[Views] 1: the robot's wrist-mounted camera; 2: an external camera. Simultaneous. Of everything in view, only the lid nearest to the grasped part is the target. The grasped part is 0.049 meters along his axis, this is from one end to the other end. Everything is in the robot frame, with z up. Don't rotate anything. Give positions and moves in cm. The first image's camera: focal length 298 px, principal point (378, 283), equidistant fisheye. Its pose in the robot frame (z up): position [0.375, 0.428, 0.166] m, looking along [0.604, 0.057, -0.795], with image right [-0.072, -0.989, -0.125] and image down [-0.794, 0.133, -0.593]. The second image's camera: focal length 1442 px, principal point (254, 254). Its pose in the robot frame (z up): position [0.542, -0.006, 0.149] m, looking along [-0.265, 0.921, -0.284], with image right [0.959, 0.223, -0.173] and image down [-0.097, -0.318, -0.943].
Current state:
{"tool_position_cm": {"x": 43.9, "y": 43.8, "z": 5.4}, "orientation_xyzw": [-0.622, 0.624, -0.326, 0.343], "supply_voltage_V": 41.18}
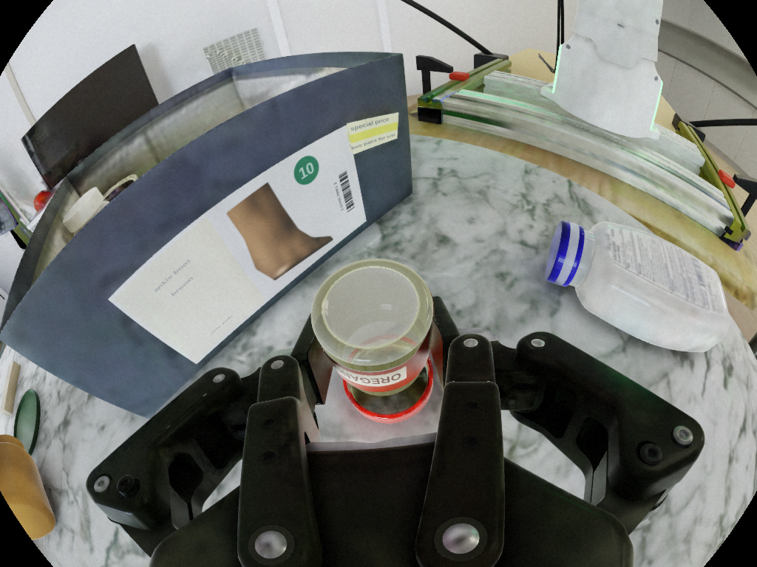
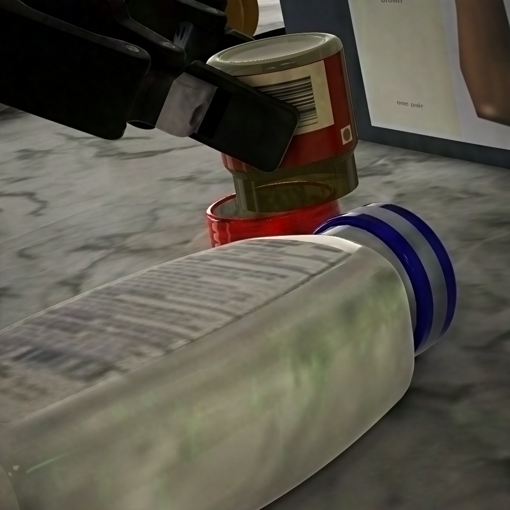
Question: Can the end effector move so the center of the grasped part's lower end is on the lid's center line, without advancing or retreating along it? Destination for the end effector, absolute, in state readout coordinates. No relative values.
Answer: {"x": 43.0, "y": 43.6, "z": 5.4}
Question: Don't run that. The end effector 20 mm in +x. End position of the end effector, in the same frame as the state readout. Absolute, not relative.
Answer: {"x": 45.9, "y": 43.8, "z": 5.4}
